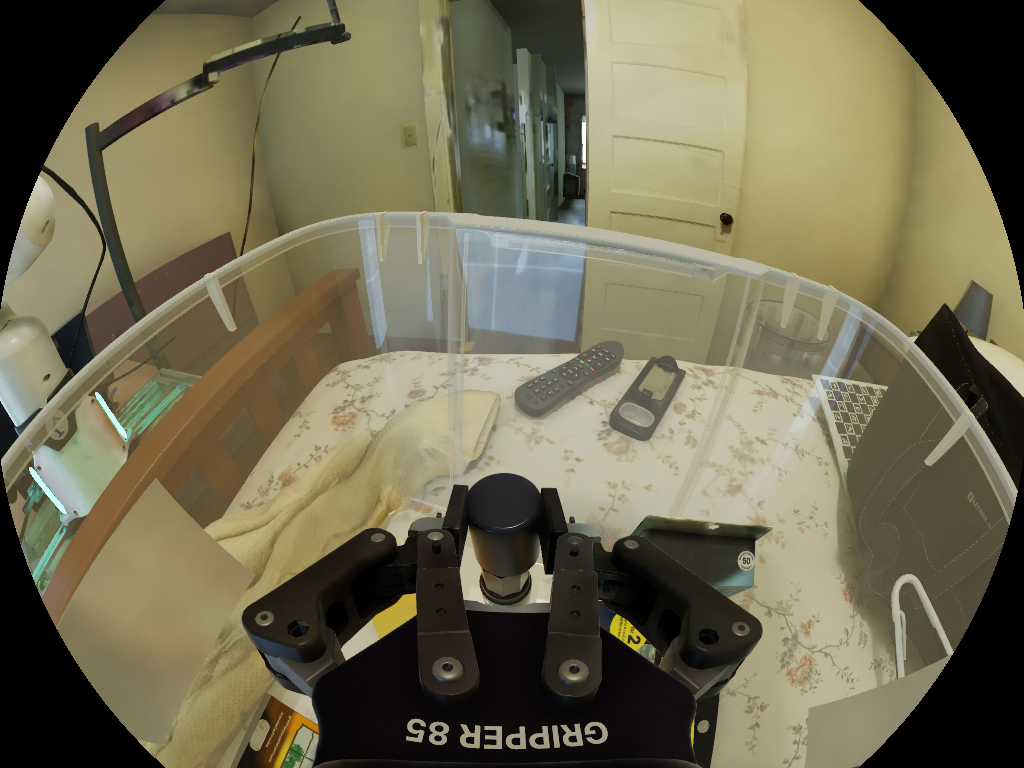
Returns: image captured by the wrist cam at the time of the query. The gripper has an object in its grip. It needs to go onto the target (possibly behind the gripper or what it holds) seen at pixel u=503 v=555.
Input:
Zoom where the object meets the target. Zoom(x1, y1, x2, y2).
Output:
zoom(420, 480, 580, 640)
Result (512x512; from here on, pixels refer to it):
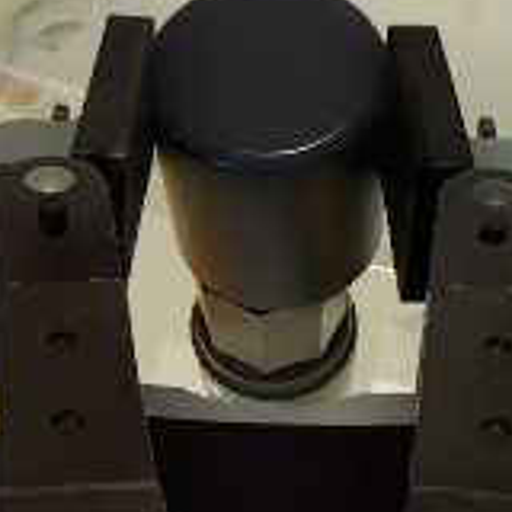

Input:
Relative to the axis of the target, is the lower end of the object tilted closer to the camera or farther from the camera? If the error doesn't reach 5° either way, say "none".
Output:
none

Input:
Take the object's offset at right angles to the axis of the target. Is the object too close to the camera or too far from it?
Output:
Too close

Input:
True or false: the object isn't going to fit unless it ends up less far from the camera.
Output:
False

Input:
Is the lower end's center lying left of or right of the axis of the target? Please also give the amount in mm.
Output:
2.3 mm right

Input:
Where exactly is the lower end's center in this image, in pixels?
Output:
(278, 218)

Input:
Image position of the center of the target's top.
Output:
(266, 241)

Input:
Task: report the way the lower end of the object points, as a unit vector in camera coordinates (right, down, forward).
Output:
[0.03, 0.82, 0.56]

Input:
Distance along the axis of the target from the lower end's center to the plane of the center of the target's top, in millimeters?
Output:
12.7 mm

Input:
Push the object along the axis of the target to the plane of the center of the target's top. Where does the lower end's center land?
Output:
(280, 248)
